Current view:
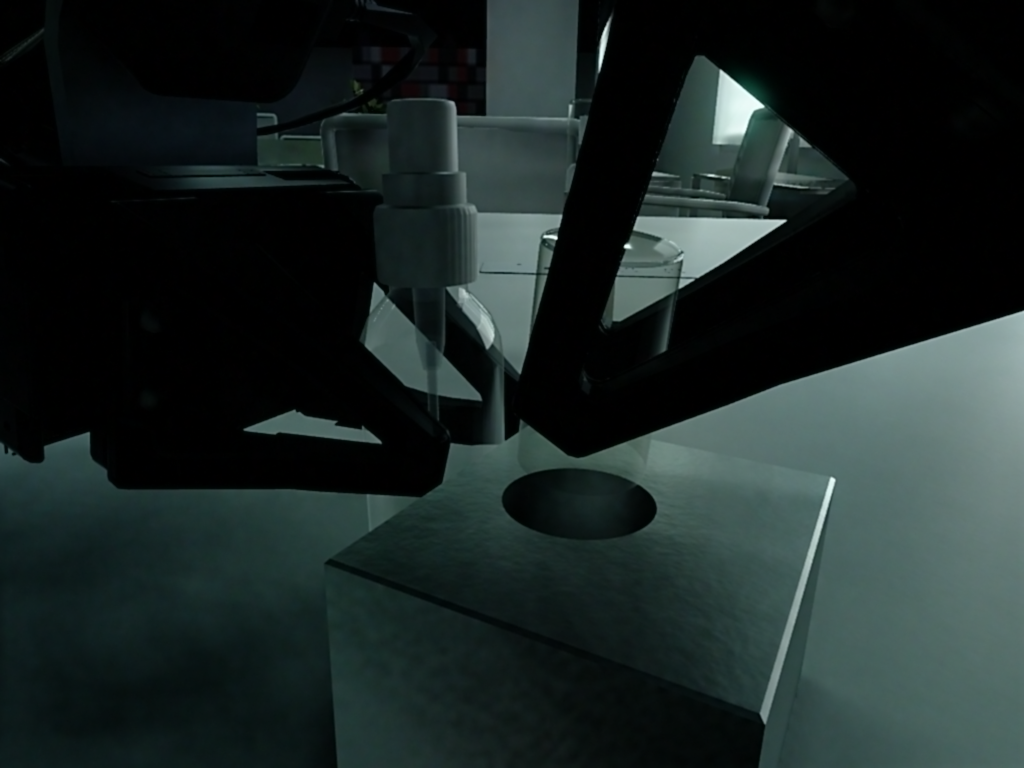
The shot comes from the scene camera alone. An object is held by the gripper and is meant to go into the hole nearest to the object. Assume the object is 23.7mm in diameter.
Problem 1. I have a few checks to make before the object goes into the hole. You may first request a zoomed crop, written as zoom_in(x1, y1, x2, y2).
zoom_in(330, 160, 760, 590)
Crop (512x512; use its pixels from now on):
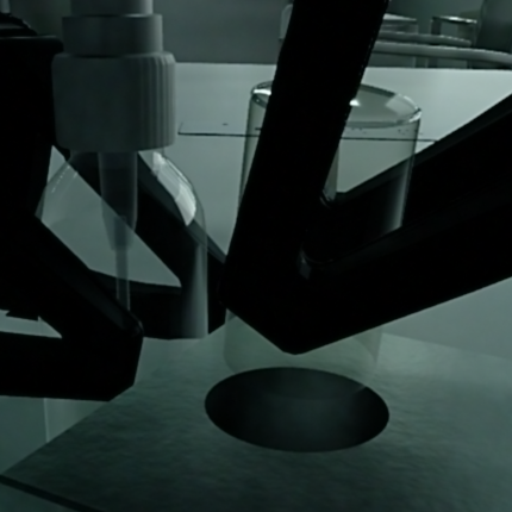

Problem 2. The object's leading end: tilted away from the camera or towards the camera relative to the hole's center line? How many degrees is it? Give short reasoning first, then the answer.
Leading end at (298, 356)
20 mm back along its center line: (315, 237)
If it were straight, that would be at (305, 231)
The difference has a component of 4.3 px towards the camera
At about 1.84 px/mm, that's 4.3 / 1.84 = 2.3 mm
Its tail end leans asin(2.3 / 20) = 7° that way, so its leading end points away from the camera
Answer: Away, 7°

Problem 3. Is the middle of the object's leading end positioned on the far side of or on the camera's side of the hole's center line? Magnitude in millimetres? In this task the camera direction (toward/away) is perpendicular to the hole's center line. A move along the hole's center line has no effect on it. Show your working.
Leading end at (298, 356), hole at (296, 405)
Gap along the axis ≈ 4.5 mm
Pushed straight in, it lands at (297, 382)
Its miss has a component of 23.1 px away from the camera
Scale that way ≈ 2.92 px/mm
Offset = 23.1 / 2.92 = 7.9 mm
Answer: Far side, 7.9 mm

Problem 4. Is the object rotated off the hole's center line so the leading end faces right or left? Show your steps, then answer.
Leading end at (298, 356)
20 mm back along its center line: (315, 237)
If it were straight, that would be at (305, 231)
The difference has a component of 10.4 px right
At about 6.88 px/mm, that's 10.4 / 6.88 = 1.5 mm
Its tail end leans asin(1.5 / 20) = 4° that way, so its leading end points left
Answer: Left

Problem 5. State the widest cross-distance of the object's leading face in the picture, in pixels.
155 px

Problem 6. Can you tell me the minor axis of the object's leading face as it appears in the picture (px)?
78 px

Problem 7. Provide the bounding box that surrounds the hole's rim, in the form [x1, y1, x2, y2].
[204, 366, 389, 452]

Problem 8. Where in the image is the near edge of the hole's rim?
(293, 452)

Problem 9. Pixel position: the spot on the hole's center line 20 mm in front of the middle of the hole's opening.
(303, 277)

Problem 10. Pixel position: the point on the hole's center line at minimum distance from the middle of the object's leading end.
(297, 377)
